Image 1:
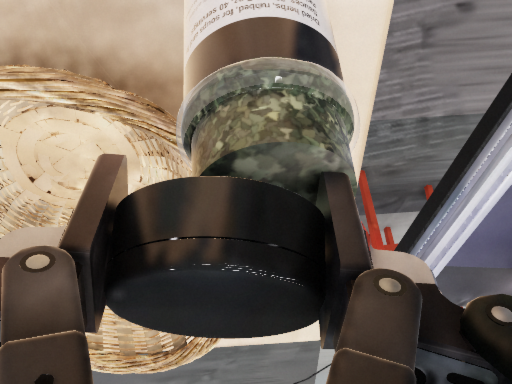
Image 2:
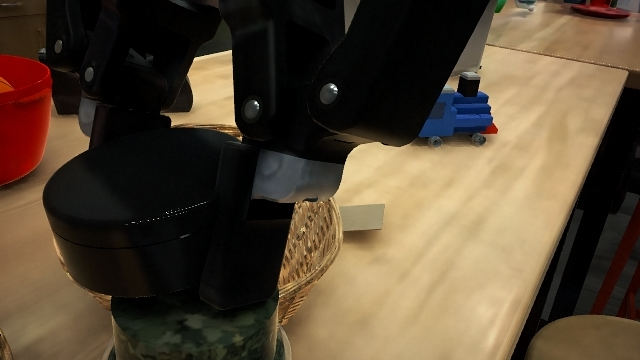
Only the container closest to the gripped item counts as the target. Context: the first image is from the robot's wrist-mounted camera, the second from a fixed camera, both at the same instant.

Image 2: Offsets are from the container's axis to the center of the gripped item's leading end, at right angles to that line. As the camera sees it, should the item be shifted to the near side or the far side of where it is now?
the near side
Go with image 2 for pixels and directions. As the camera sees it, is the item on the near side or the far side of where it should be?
the far side
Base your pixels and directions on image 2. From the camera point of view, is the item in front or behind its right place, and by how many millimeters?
Behind, 12.1 mm
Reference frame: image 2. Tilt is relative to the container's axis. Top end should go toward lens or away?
away
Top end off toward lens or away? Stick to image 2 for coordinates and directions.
toward
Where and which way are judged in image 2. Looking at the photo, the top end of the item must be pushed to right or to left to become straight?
right
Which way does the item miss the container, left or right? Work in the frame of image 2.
left
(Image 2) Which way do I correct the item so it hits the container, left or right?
right
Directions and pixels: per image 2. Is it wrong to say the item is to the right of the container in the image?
Yes
